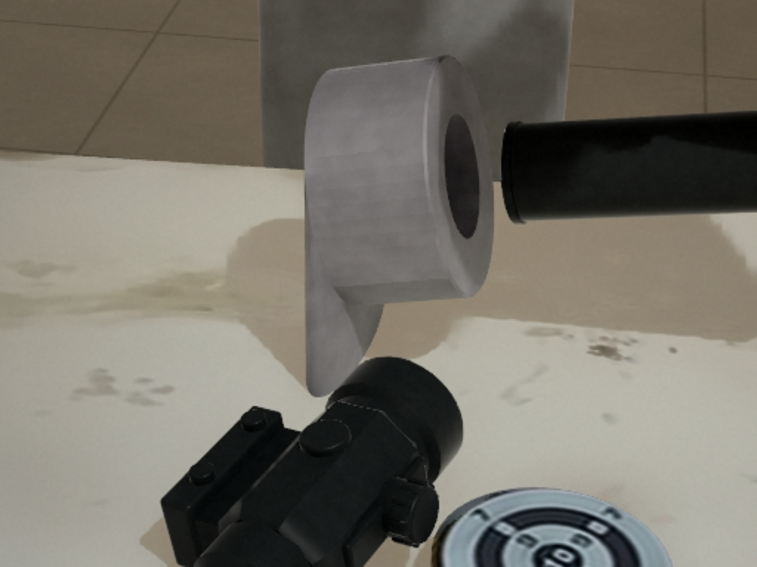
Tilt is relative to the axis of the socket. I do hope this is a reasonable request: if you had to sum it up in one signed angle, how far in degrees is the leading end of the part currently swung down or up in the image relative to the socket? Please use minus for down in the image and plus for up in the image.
+3°
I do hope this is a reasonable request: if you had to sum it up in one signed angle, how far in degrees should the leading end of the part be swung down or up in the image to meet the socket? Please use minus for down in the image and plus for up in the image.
-3°
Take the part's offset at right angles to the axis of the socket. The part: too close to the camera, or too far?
Too far
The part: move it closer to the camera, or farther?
Closer
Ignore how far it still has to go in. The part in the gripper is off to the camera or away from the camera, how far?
Away from the camera, 5.1 mm.
